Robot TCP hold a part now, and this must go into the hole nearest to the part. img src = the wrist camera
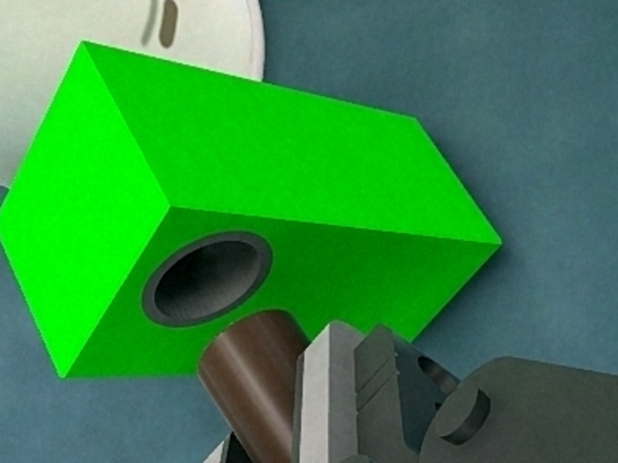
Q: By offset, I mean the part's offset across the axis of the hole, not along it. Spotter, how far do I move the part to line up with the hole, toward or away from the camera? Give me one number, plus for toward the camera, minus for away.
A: -1.0 mm

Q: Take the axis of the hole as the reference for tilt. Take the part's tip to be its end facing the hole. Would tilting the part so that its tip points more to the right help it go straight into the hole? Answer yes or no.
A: yes
